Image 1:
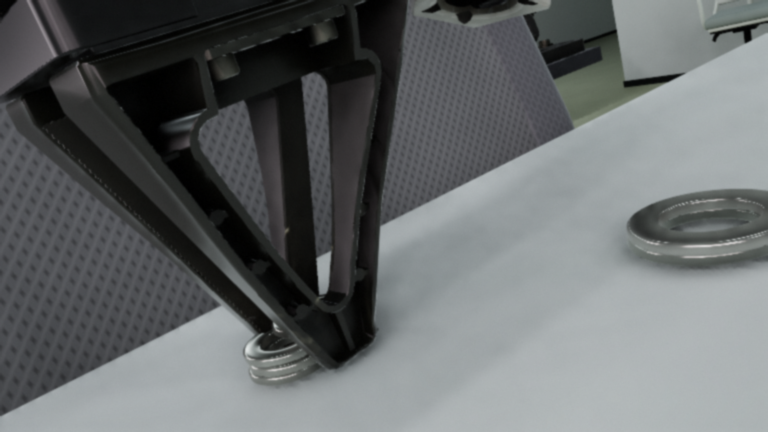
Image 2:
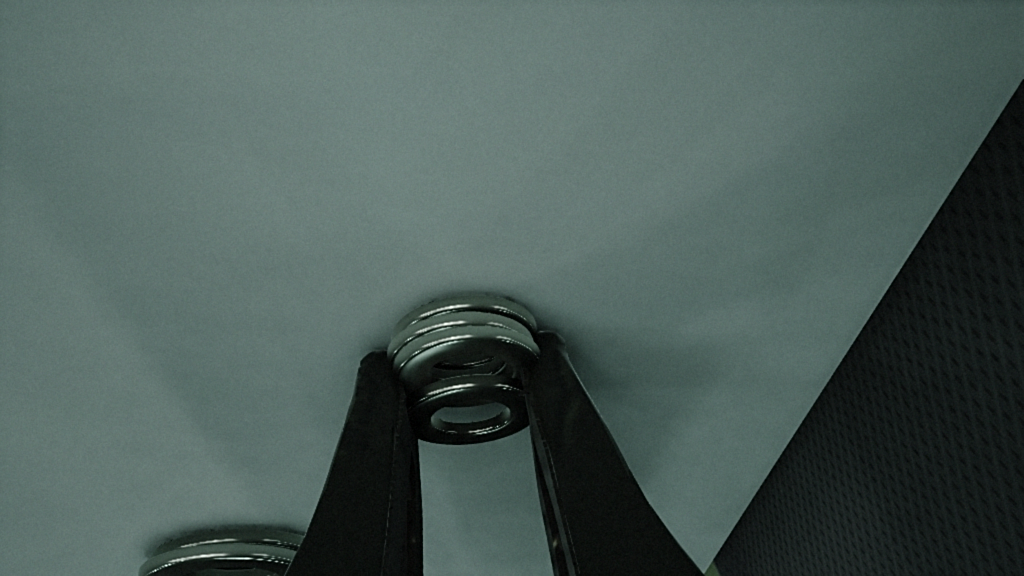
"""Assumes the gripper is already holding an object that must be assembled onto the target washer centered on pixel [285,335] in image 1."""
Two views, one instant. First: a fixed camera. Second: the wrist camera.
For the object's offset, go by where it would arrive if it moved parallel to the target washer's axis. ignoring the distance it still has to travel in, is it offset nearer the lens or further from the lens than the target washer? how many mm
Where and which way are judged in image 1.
further from the lens, 3 mm
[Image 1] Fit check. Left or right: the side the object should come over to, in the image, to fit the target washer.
Left
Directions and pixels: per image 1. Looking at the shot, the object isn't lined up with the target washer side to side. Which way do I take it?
Left
